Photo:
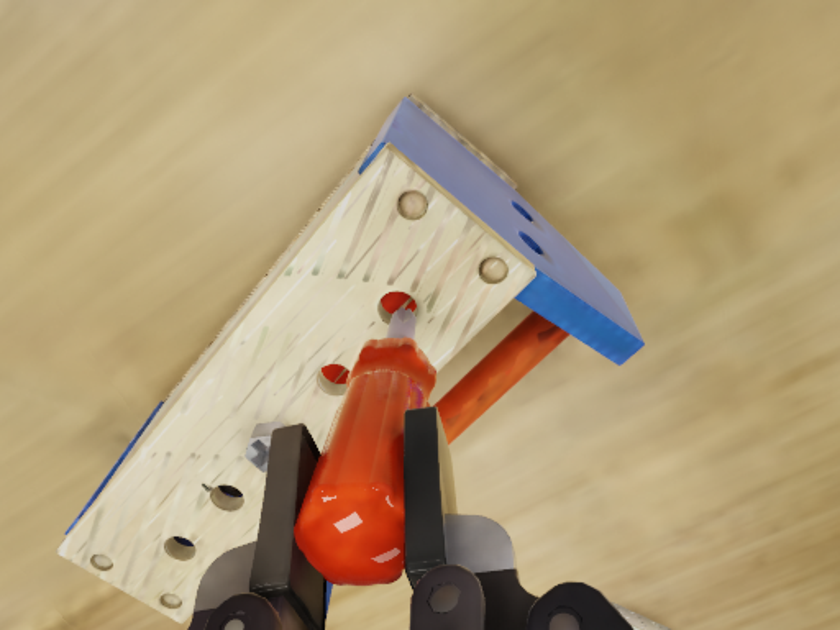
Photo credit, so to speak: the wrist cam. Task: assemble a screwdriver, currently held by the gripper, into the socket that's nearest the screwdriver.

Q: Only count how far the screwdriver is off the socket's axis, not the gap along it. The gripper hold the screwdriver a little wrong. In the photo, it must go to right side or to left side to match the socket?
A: Left side
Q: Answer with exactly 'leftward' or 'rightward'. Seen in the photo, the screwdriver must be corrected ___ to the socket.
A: leftward
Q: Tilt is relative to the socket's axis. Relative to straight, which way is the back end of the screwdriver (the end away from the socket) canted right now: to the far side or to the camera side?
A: Camera side
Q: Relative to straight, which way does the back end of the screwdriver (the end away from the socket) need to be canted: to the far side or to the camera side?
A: Far side
